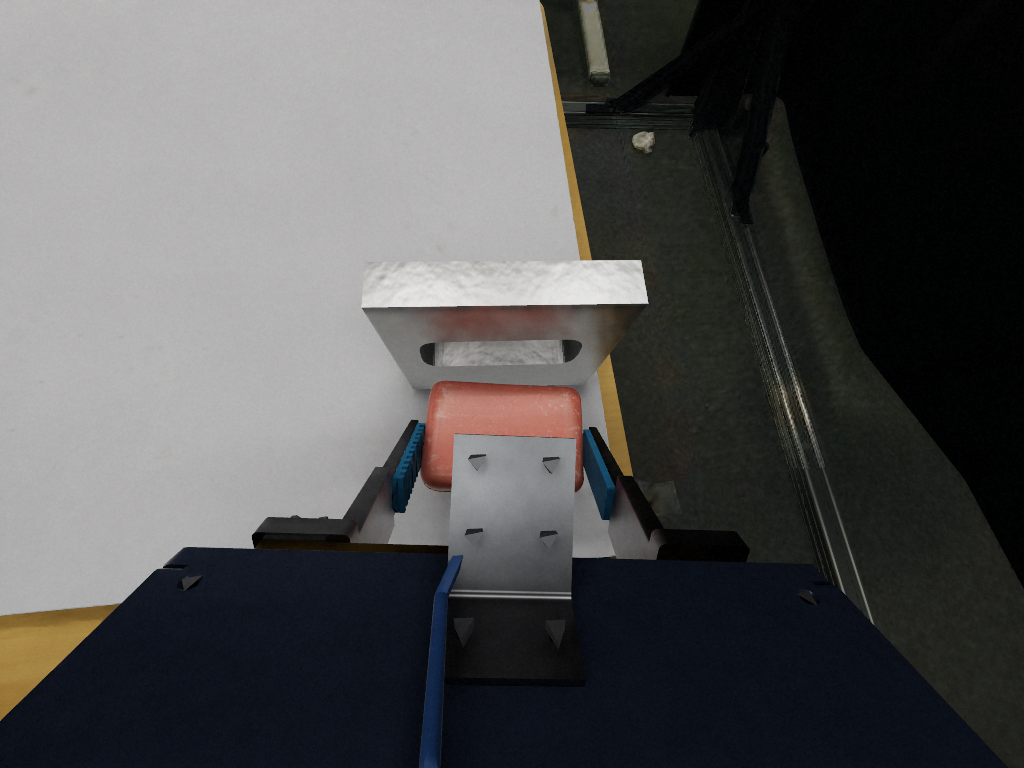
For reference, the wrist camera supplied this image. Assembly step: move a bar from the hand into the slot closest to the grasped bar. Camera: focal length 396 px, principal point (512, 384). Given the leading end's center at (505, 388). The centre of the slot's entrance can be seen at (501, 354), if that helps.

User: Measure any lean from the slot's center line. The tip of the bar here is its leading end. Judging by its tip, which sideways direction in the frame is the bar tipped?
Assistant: Right

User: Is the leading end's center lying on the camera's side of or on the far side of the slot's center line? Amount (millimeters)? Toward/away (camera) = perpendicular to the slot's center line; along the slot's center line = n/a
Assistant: far side, 12.3 mm

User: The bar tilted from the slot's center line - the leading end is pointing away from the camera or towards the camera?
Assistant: away

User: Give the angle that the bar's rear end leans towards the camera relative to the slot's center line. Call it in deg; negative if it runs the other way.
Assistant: 5

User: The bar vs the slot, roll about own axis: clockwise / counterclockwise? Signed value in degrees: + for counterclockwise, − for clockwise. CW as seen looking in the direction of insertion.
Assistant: 0
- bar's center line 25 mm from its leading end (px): (503, 433)
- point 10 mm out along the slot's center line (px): (501, 372)
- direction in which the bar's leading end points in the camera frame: [0.03, -0.92, 0.38]
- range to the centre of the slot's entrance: 20.6 cm
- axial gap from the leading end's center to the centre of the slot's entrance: 14.9 mm
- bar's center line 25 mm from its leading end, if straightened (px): (507, 434)
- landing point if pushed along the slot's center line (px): (504, 362)
